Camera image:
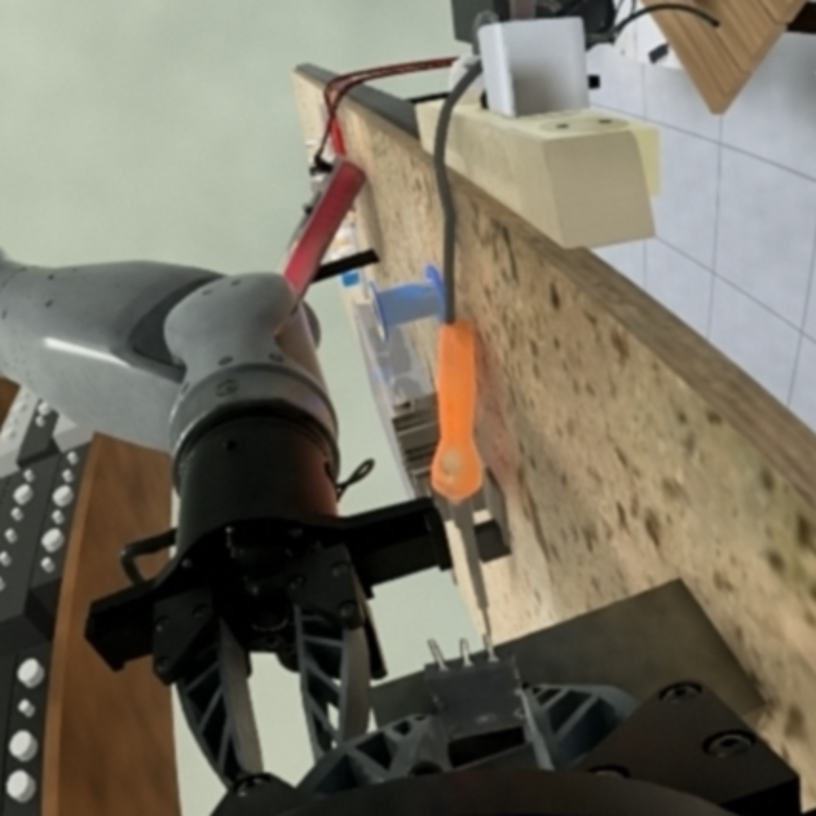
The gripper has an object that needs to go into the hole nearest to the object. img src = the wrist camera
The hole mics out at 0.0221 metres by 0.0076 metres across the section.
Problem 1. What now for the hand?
Swing the object's back end 3° right and 5° closer to the camera, pivoting on its leading end. Roll it 12° counterclockwise, as seen from its back end. Shift the object 2 mm left. Then slide it straight in.

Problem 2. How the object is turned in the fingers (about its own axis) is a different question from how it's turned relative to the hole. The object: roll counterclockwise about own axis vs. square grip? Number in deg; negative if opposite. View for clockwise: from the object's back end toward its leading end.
-2
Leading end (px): (489, 723)
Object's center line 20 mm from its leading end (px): (473, 678)
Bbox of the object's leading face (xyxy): [450, 707, 530, 739]
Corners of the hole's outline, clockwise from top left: (442, 744), (522, 716), (533, 740), (451, 769)
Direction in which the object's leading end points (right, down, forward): [0.17, 0.75, 0.64]
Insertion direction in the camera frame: [0.09, 0.71, 0.70]
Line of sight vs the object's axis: 33°
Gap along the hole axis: 9 mm
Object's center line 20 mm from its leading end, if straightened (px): (479, 683)
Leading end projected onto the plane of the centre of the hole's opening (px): (493, 739)
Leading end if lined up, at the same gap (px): (483, 727)
